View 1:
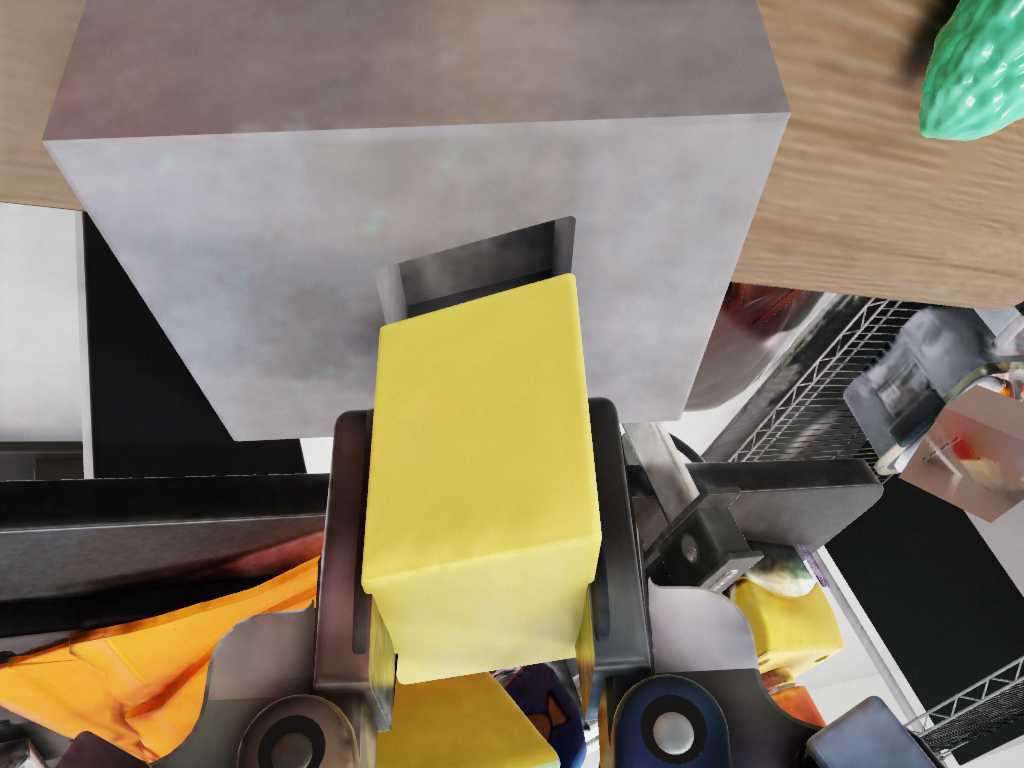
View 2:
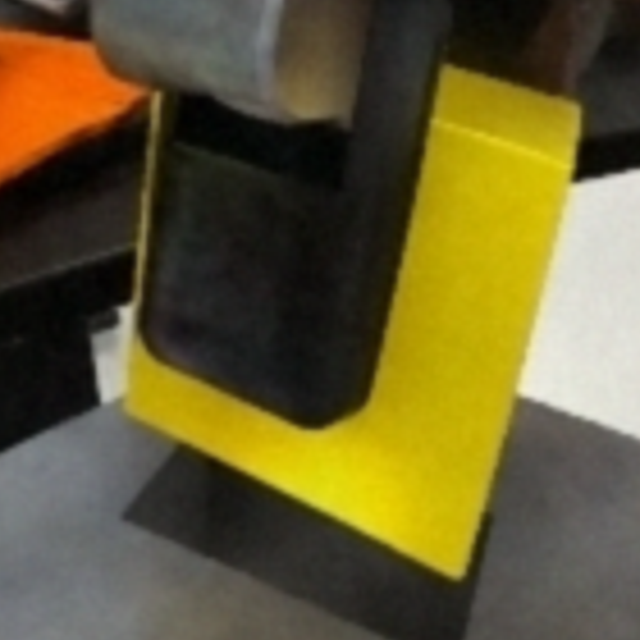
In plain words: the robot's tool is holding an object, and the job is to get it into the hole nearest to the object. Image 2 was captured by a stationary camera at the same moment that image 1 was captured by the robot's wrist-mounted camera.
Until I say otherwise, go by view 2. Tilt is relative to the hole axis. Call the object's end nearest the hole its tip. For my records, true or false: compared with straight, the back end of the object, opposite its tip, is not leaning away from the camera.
True
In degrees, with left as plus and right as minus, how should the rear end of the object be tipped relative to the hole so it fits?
+5°
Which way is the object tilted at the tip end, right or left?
Left
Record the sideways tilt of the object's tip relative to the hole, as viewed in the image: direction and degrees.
Left, 5°
